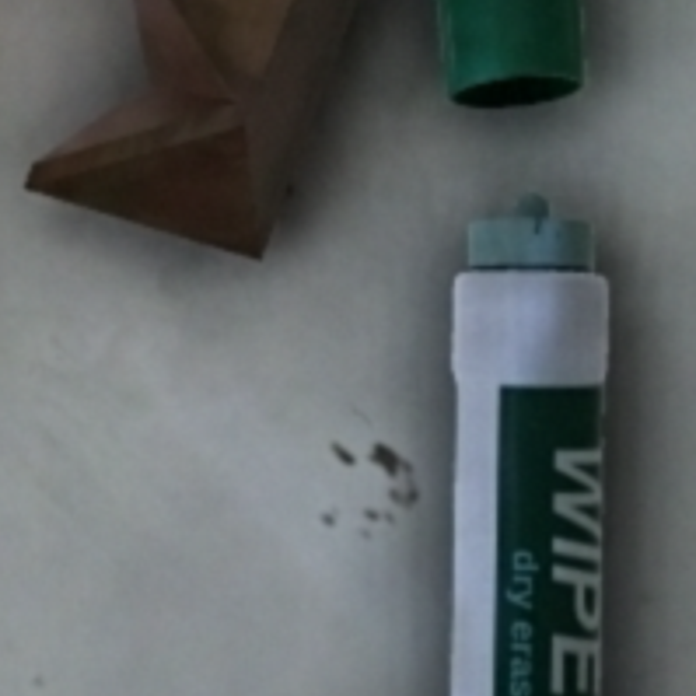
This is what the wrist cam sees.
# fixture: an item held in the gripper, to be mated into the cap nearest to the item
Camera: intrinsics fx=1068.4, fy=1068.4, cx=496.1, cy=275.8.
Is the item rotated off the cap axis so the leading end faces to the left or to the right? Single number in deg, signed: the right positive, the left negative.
7

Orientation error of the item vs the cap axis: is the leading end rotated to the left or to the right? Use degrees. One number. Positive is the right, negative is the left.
7

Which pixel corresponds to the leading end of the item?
(533,191)

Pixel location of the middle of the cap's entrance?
(515,92)

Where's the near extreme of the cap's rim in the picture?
(513,77)

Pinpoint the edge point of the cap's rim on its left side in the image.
(451,99)

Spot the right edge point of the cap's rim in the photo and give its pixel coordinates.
(579,85)

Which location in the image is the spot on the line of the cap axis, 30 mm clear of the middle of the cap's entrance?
(542,351)

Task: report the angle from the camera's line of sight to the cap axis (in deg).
77°

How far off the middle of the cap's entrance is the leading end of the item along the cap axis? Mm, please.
12 mm

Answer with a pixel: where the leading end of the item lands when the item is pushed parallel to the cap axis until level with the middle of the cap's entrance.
(522,88)

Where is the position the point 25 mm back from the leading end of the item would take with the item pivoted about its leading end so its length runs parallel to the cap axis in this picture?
(555,412)
